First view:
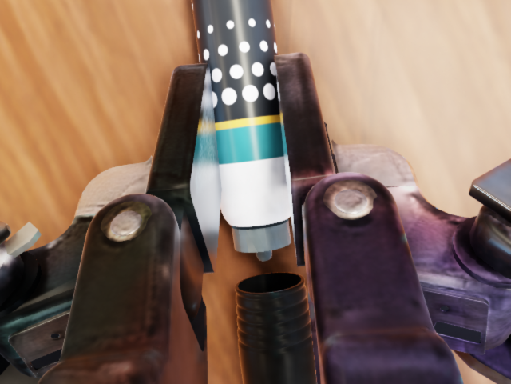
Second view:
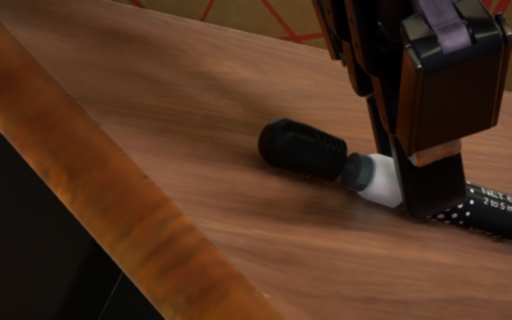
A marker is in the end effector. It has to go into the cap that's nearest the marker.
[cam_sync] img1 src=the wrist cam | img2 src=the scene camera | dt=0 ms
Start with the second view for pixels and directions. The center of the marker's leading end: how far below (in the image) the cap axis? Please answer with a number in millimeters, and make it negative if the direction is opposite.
1.5

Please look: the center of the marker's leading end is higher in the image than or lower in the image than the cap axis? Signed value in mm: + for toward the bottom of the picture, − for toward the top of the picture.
1.5

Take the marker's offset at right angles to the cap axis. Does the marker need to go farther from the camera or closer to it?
Closer to the camera, by 1.1 mm.

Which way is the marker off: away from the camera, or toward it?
away

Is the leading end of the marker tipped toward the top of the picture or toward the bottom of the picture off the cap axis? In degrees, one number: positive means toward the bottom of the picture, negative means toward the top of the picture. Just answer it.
0.6
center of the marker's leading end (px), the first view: [265, 261]
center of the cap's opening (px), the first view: [269, 282]
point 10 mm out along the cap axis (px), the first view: [263, 237]
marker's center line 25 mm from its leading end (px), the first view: [250, 149]
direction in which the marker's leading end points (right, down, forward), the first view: [0.13, 0.99, 0.11]
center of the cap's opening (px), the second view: [334, 160]
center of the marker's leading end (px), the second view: [342, 167]
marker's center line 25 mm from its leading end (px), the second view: [401, 185]
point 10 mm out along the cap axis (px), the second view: [358, 168]
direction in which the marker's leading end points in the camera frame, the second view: [-0.84, -0.25, -0.48]
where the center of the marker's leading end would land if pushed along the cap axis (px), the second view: [331, 164]
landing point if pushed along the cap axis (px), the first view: [267, 280]
